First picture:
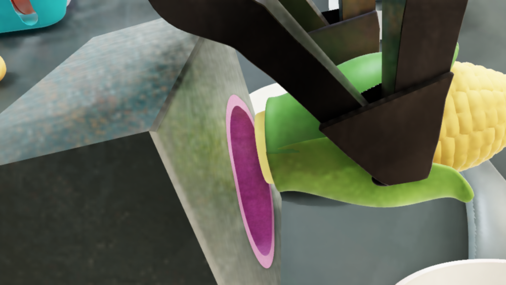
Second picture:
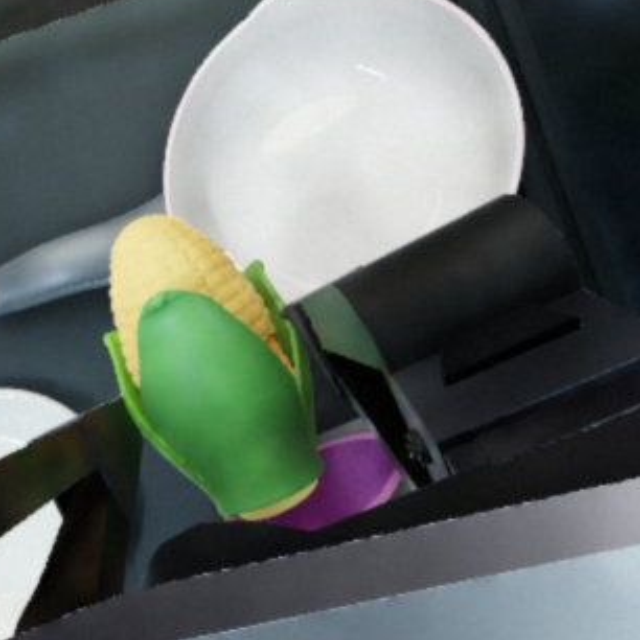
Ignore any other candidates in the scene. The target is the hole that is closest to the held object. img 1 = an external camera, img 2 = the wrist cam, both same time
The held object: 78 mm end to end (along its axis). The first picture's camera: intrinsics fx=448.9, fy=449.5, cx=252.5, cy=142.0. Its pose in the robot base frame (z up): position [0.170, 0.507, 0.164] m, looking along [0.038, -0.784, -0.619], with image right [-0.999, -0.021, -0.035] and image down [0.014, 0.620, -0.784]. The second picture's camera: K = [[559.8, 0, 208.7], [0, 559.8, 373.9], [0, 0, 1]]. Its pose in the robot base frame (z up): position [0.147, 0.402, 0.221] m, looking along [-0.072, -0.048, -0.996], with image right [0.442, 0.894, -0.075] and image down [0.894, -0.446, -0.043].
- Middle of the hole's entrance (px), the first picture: x=254, y=178
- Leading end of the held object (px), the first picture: x=261, y=148
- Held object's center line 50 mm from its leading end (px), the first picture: x=425, y=122
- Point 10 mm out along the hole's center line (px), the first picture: x=286, y=172
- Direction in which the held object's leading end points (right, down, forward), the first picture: [-0.98, 0.16, 0.15]
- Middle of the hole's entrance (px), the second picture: x=314, y=485
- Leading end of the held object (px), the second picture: x=278, y=496
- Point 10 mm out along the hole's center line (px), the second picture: x=298, y=452
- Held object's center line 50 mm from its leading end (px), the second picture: x=191, y=322
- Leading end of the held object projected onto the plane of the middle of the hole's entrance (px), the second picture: x=283, y=506
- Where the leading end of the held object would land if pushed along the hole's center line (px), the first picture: x=252, y=150
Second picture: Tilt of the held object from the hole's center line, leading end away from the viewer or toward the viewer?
Toward
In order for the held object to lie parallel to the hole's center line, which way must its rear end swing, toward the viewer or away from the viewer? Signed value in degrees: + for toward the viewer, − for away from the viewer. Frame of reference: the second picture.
4
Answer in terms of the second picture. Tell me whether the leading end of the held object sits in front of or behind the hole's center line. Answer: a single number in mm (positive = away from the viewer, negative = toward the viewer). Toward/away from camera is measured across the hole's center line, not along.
-3.1
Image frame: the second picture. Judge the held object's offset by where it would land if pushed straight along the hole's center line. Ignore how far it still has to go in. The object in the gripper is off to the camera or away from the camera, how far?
To the camera, 3.1 mm.
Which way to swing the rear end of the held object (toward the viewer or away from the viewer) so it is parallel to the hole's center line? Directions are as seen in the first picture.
Toward
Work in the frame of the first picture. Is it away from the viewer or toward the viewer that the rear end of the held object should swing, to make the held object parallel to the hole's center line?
Toward
